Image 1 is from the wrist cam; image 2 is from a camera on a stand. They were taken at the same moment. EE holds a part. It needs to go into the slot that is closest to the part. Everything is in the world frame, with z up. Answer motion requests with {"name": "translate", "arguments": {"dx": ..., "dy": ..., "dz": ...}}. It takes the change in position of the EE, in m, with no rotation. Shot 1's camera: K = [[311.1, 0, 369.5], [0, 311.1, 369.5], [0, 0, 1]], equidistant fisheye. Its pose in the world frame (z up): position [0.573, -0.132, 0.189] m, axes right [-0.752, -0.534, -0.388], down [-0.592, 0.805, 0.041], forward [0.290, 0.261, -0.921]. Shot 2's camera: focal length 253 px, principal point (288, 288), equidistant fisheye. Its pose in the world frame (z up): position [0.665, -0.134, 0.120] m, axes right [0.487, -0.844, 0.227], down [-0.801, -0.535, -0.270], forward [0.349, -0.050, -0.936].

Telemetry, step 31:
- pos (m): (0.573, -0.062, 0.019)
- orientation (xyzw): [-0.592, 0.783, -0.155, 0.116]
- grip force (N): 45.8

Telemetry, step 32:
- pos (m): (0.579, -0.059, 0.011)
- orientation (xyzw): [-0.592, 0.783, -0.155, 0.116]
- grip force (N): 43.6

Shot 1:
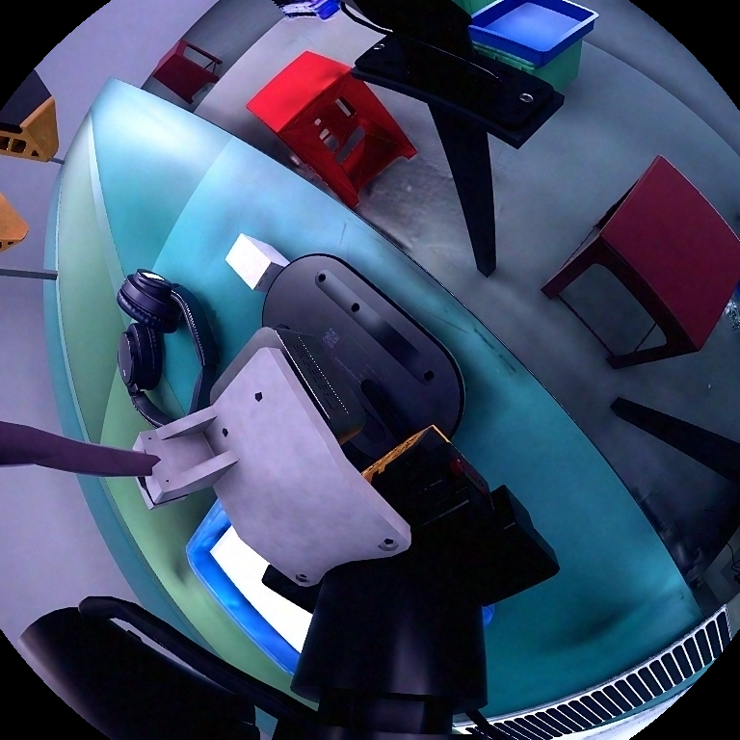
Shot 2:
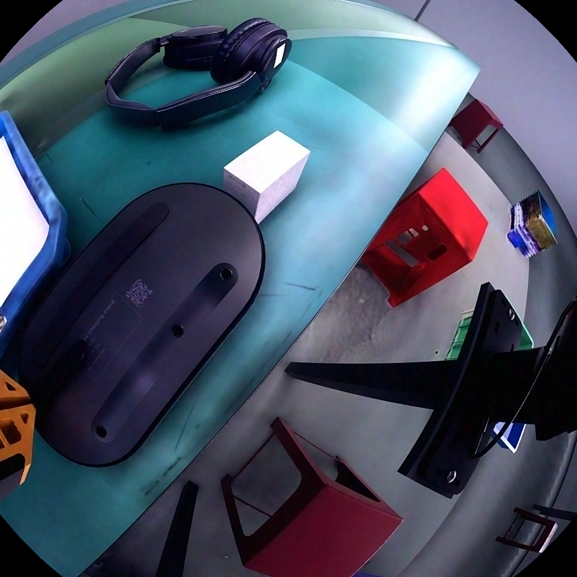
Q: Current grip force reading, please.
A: 43.6 N
